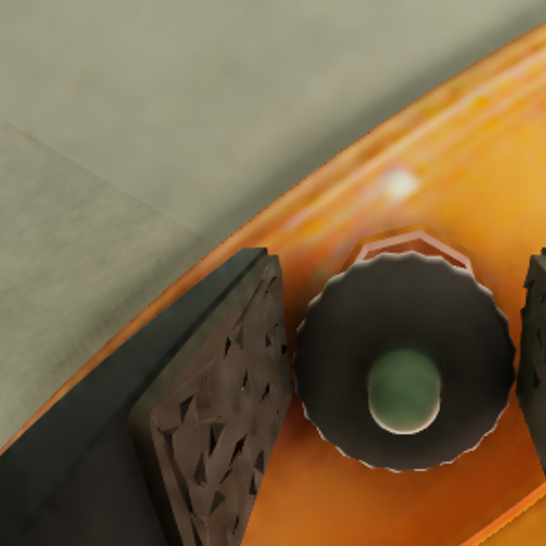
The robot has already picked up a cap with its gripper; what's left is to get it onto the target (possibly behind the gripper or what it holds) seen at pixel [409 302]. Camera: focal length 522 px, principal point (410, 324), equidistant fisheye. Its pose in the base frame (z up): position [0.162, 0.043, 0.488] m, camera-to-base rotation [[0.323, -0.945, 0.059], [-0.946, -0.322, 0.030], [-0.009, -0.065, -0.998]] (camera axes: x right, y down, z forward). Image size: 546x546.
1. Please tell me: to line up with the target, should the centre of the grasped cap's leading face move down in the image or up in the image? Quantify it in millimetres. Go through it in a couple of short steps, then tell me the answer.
Leading end at (404, 356), target at (409, 302)
Gap along the axis ≈ 7.0 mm
Pushed straight on, it lands at (405, 356)
Its miss has a component of 53.8 px down in the image
Scale that way ≈ 5.47 px/mm
Offset = 53.8 / 5.47 = 9.8 mm
Final answer: 9.8 mm up
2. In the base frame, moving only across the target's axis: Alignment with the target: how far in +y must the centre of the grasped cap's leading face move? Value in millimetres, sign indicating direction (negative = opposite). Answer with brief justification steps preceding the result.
Move right ≈ 0.7 mm, along [0.32, -0.95, 0.00]
Move down in the image ≈ -9.8 mm, along [-0.95, -0.32, 0.00]
y: 0.7 × -0.95 + -9.8 × -0.32 = 2.5 mm
Final answer: +2.5
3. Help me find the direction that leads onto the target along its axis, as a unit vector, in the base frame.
[0.00, 0.00, -1.00]
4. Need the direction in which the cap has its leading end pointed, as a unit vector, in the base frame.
[0.25, 0.10, -0.96]
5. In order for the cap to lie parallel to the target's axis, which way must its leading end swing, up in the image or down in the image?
Down
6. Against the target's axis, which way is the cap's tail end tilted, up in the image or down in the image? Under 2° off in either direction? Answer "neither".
Down
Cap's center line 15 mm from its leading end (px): (404, 384)
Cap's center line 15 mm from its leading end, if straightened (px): (402, 356)
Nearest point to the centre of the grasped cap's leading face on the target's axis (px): (408, 298)
